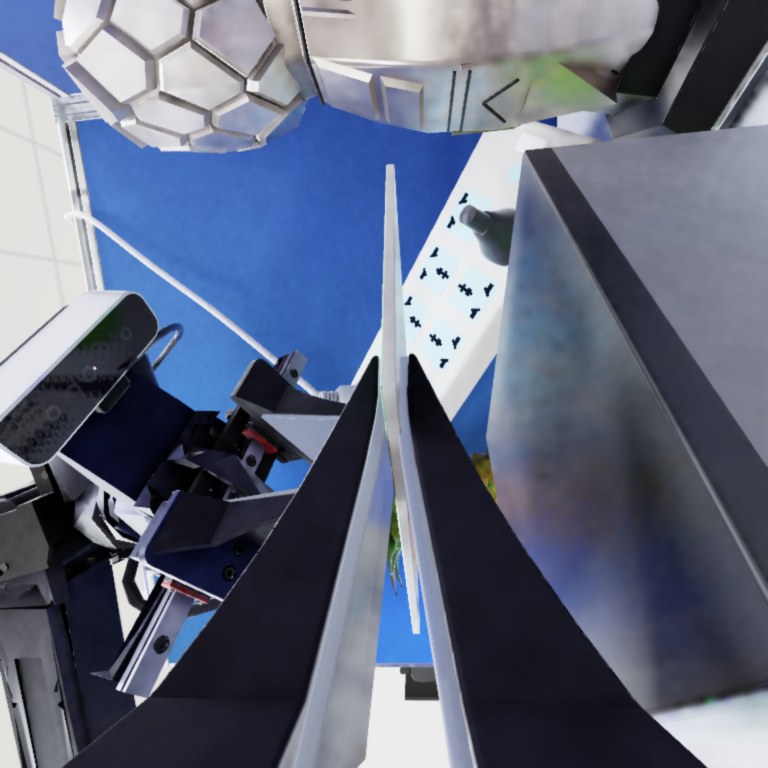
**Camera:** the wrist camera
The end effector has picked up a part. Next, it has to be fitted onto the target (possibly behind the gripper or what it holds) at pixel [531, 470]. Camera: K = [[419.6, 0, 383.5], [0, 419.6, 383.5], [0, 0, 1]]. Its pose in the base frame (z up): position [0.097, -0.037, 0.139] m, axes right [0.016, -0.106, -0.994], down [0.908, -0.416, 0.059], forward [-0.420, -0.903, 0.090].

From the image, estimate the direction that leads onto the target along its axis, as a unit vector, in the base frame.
[0.00, 0.00, -1.00]
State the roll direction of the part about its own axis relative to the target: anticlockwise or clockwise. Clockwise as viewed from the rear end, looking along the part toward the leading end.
Anticlockwise
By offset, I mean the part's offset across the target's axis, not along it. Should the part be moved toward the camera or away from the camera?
away from the camera
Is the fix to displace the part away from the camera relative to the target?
Yes
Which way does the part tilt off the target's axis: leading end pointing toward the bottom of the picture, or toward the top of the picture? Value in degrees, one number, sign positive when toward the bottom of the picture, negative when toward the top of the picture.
0.2
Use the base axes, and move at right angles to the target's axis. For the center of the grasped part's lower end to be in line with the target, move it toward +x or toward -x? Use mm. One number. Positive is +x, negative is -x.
17.5
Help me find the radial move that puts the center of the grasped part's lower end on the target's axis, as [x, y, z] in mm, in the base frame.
[17.5, -13.5, 0.0]
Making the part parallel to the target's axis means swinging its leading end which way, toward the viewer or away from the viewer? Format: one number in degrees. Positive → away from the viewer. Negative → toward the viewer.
-1.1
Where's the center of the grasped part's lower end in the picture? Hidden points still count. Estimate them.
(407, 412)
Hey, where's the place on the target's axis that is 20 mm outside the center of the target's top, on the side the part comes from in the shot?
(469, 473)
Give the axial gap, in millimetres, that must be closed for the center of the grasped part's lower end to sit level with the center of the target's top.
38.9 mm
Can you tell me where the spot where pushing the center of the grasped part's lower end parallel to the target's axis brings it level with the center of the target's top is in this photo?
(531, 405)
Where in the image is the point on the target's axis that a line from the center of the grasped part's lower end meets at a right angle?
(412, 475)
